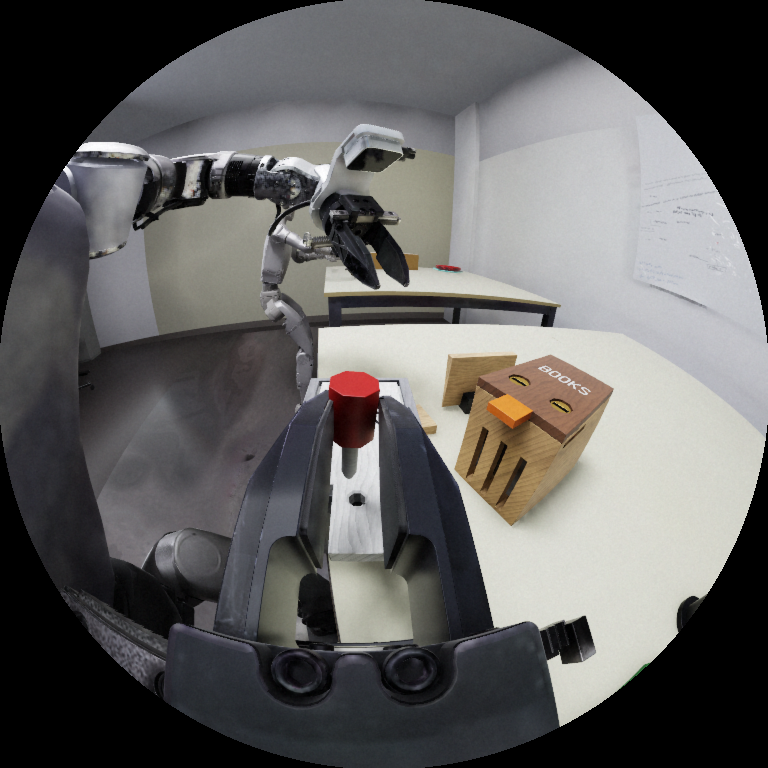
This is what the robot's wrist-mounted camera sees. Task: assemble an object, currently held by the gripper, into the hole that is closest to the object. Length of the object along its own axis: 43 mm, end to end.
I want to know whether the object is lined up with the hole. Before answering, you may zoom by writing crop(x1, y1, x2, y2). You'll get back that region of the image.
crop(290, 410, 400, 520)
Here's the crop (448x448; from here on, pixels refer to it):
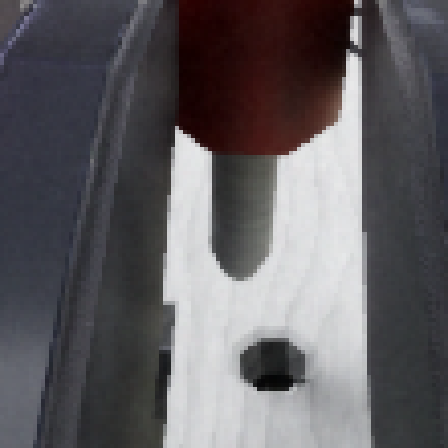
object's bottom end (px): [239, 270]
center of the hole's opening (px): [272, 359]
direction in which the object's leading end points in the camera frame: [-0.12, 0.86, 0.49]
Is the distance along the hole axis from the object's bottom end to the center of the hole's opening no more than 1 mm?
no
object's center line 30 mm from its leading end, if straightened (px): [220, 27]
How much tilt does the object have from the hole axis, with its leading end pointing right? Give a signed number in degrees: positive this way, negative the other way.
-5
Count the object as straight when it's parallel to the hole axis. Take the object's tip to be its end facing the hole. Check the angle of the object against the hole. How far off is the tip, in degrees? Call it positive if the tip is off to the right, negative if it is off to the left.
-5°
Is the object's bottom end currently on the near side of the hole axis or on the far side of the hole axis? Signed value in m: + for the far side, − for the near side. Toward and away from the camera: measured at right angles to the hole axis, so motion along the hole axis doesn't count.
0.000
